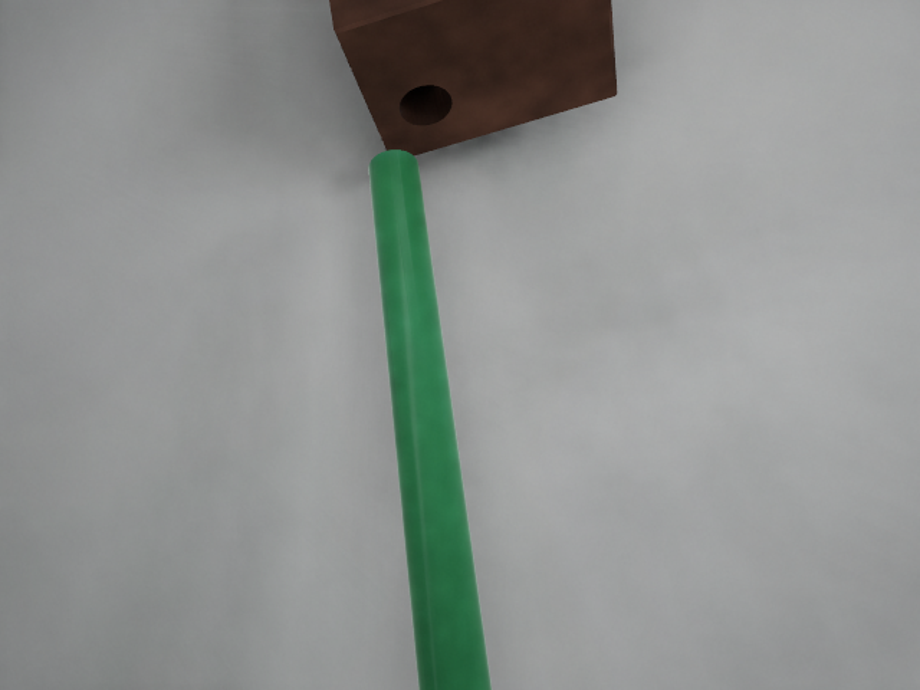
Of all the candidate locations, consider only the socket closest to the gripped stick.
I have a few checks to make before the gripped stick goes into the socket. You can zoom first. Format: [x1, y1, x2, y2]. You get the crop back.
[260, 0, 590, 330]
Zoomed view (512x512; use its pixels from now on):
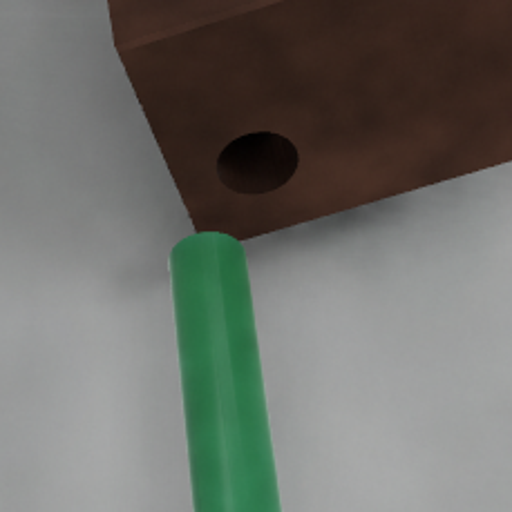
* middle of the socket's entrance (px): (257, 164)
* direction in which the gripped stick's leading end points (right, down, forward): [-0.13, -0.85, 0.51]
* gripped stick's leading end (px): (207, 260)
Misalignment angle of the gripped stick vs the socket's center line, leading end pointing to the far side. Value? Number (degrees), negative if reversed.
1
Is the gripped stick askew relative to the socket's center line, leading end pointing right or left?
right
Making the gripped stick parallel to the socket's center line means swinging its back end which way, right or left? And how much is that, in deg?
right, 3°
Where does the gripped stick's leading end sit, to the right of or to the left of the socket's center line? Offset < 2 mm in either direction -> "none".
left
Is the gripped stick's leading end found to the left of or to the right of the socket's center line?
left
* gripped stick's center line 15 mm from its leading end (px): (222, 377)
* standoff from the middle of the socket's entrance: 12.3 mm
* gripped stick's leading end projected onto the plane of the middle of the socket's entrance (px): (191, 173)
